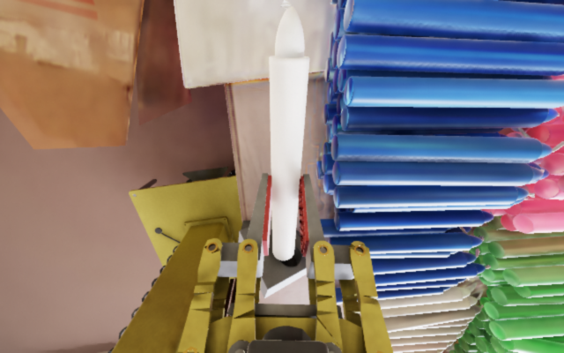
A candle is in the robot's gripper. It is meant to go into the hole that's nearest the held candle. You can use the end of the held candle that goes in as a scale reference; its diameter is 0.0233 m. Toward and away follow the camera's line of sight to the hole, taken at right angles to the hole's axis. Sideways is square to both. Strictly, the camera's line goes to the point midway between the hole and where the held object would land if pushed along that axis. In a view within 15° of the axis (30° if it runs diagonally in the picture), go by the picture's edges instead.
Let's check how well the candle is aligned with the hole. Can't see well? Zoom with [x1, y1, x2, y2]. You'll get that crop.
[230, 180, 330, 280]
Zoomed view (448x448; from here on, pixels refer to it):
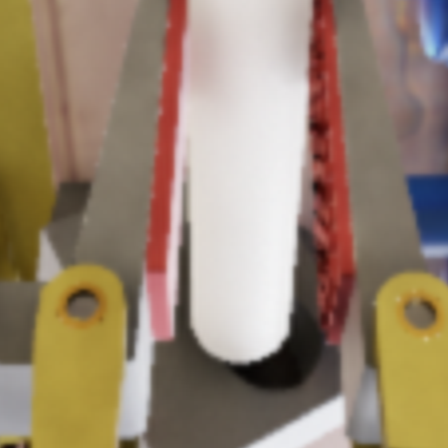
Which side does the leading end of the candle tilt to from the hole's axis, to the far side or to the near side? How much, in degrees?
3° to the near side
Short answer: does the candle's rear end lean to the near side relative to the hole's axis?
No
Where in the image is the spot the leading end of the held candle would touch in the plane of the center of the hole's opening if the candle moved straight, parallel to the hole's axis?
[236, 331]
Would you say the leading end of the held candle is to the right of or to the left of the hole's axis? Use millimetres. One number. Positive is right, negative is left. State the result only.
-8.0
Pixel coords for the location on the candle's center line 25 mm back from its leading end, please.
[242, 251]
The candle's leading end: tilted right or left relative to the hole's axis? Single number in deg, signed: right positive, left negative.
12
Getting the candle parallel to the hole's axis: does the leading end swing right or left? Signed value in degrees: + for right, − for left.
-12
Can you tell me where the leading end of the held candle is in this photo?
[240, 320]
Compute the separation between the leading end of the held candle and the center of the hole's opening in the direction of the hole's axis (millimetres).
5.5
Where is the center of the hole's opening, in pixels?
[269, 337]
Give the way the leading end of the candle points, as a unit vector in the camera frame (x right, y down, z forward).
[-0.02, 0.83, 0.56]
